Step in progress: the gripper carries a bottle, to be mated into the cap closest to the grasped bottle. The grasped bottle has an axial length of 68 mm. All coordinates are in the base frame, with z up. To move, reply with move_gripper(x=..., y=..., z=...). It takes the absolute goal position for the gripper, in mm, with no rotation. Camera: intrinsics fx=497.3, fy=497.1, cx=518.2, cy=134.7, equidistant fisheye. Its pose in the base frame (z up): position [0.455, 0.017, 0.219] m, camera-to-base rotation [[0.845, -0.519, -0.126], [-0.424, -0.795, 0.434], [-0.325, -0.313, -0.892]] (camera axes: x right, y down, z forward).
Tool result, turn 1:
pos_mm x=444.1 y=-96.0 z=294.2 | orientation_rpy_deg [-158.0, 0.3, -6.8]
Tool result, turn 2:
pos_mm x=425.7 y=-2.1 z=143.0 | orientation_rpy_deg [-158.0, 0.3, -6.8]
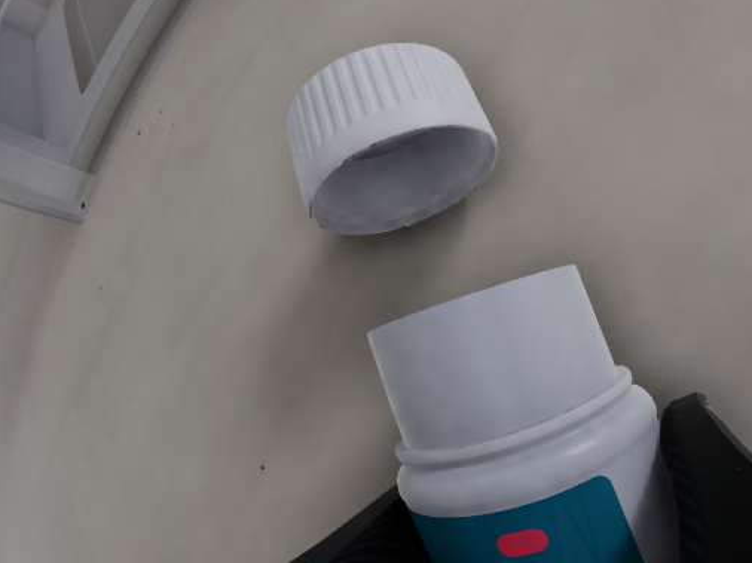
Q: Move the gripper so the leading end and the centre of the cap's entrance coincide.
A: move_gripper(x=420.0, y=22.6, z=135.9)

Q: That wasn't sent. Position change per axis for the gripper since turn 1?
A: x=-18.4 y=93.9 z=-151.2

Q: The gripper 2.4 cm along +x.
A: move_gripper(x=449.7, y=-2.1, z=143.0)
